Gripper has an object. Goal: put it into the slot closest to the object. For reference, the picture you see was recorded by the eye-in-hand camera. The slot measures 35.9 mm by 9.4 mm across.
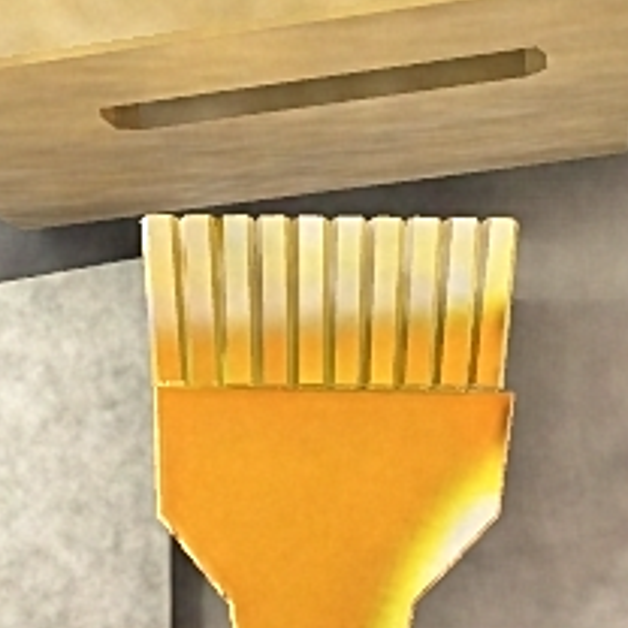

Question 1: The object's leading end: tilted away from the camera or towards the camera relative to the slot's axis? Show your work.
If it were straight, the object would be seen about 81° from end-on
It's seen about 79° from end-on
Its tail end leans 81 - 79 = 2° towards the camera, so its leading end points away from the camera
So: Away
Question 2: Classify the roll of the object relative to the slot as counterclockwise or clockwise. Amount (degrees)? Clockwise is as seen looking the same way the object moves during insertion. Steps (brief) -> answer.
Across its leading end, its midline runs from (142, 220) to (516, 223)
Matched to the slot, that would run from (147, 227) to (518, 216)
So it's rolled about 10° clockwise
So: 10° clockwise
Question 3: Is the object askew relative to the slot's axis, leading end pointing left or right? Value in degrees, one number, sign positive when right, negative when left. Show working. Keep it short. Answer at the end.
Leading end at (329, 221)
30 mm back along its center line: (325, 571)
If it were straight, that would be at (359, 569)
The difference has a component of 34.3 px left
At about 11.43 px/mm, that's 34.3 / 11.43 = 3.0 mm
Its tail end leans asin(3.0 / 30) = 6° that way, so its leading end points right
So: 6
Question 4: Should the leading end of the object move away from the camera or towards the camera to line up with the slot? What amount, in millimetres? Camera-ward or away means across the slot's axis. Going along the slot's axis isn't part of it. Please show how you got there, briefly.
Leading end at (329, 221), slot at (321, 91)
Gap along the axis ≈ 8.8 mm
Pushed straight in, it lands at (320, 117)
Its miss has a component of 25.8 px away from the camera
Scale that way ≈ 2.77 px/mm
Offset = 25.8 / 2.77 = 9.3 mm
So: 9.3 mm towards
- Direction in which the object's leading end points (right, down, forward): [0.01, -1.00, -0.07]
